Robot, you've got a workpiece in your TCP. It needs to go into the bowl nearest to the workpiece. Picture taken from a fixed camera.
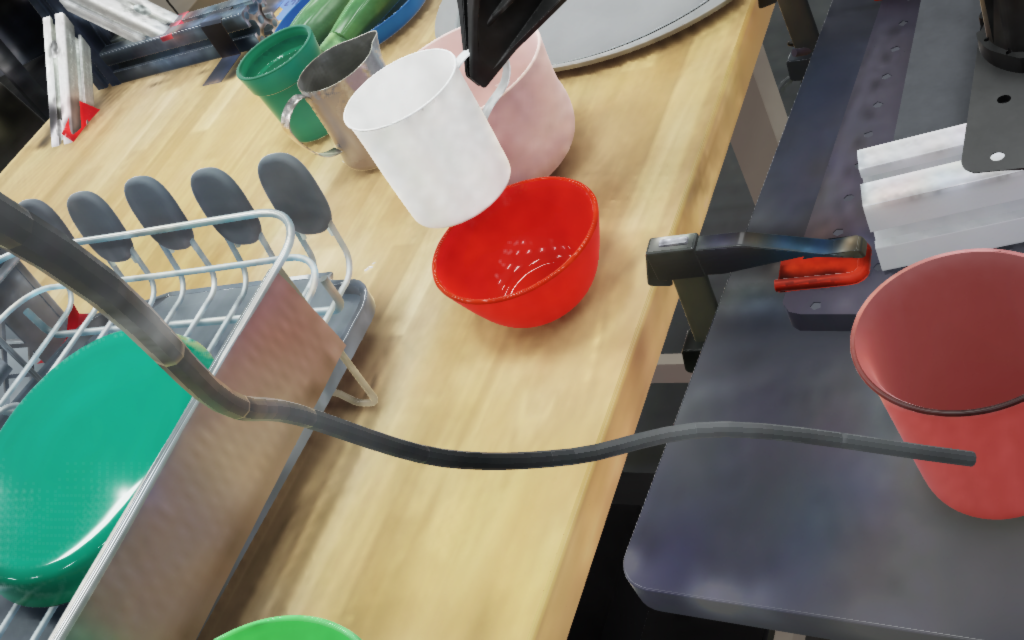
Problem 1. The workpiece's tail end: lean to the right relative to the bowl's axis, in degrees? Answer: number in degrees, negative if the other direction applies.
0

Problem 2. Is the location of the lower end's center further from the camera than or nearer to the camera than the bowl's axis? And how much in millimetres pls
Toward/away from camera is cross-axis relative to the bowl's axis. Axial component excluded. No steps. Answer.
28.6 mm further

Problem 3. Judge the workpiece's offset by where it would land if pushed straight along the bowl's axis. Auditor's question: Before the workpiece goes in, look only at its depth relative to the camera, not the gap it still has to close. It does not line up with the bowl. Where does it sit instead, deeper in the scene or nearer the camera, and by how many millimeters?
Deeper in the scene, 28.6 mm

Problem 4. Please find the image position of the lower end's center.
(463, 193)

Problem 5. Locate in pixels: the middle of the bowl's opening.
(513, 236)

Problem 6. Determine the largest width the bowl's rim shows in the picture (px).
170

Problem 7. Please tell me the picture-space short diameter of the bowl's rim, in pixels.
98

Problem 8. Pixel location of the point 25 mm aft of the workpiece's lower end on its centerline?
(444, 162)

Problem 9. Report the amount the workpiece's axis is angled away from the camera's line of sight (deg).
60

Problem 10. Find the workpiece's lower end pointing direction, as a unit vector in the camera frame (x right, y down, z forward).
[0.43, 0.67, 0.60]

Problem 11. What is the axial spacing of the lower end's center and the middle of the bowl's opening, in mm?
27.4

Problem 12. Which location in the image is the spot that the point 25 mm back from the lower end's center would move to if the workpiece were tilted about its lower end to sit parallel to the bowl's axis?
(444, 162)

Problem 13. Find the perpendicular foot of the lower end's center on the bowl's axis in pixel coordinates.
(494, 203)

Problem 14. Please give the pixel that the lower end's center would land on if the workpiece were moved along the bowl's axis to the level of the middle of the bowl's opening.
(482, 225)
